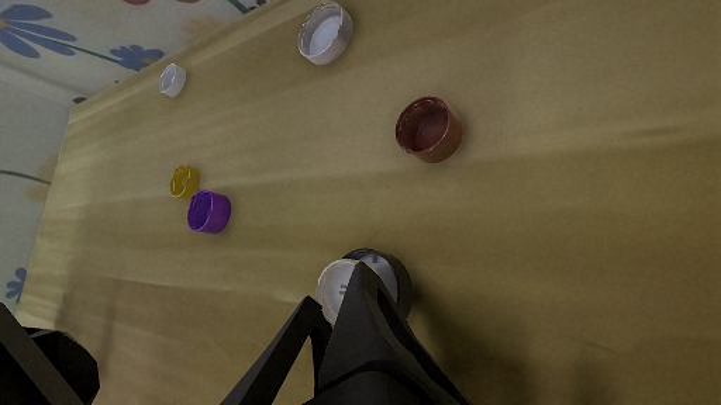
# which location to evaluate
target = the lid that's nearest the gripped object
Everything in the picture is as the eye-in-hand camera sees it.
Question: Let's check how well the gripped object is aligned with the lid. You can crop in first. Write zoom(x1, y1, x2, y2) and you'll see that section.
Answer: zoom(280, 170, 470, 360)
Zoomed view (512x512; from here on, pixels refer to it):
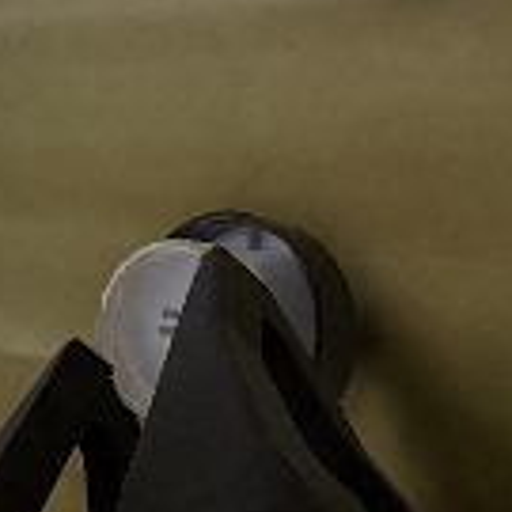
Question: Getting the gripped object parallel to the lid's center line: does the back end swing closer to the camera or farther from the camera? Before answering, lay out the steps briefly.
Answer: If it were straight, the gripped object would be seen about 37° from end-on
It's seen about 27° from end-on
Its back end leans 37 - 27 = 10° closer to the camera, so its leading end points farther from the camera
=> Farther
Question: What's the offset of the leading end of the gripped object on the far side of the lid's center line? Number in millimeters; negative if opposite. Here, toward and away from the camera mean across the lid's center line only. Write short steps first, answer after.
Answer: Leading end at (201, 329), lid at (217, 329)
Gap along the axis ≈ 4.9 mm
Pushed straight in, it lands at (217, 331)
Its miss has a component of 0.0 px closer to the camera
Scale that way ≈ 4.5 px/mm
Offset = 0.0 / 4.5 = 0.0 mm
=> 0.0
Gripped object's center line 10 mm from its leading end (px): (173, 330)
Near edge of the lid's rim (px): (316, 336)
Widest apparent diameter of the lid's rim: 234 px
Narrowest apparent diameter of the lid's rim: 184 px
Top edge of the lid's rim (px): (225, 215)
